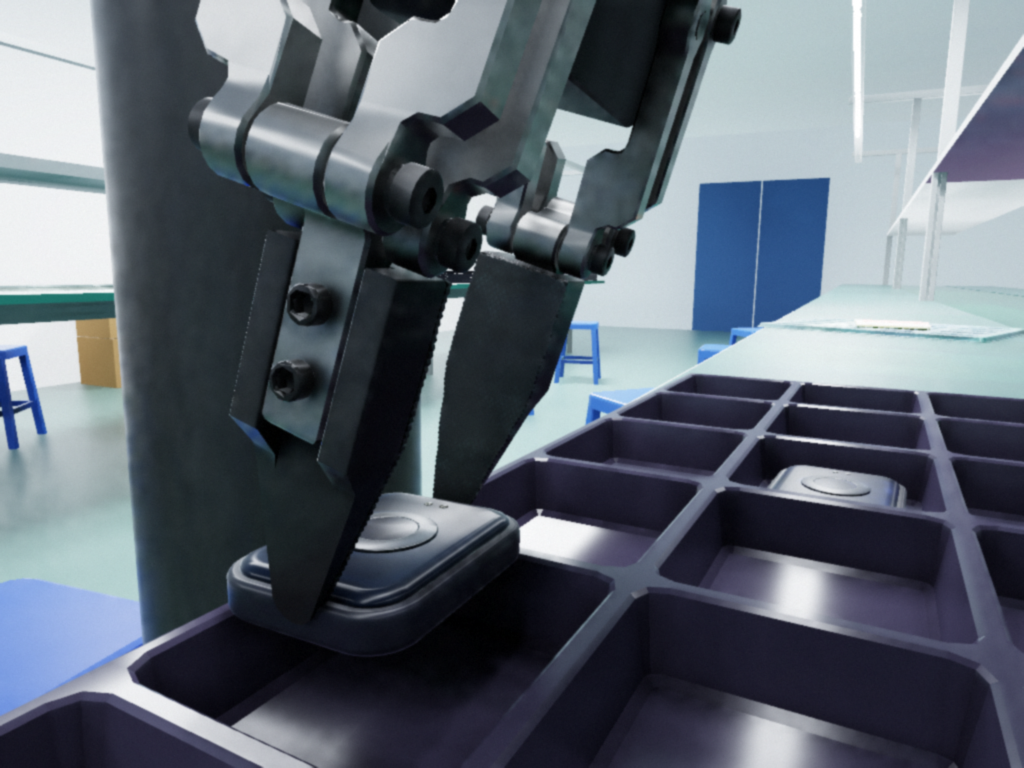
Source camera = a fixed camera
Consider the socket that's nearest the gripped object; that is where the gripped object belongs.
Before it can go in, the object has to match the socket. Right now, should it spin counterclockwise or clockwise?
clockwise

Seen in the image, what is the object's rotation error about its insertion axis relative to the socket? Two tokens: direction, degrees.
anticlockwise 2

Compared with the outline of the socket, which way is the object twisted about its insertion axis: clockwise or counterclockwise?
It's twisted counterclockwise.

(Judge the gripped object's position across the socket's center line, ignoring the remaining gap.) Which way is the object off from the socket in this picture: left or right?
left

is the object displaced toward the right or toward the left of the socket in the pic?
toward the left

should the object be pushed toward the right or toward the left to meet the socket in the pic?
toward the right

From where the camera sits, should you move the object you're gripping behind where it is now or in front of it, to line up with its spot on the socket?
In front
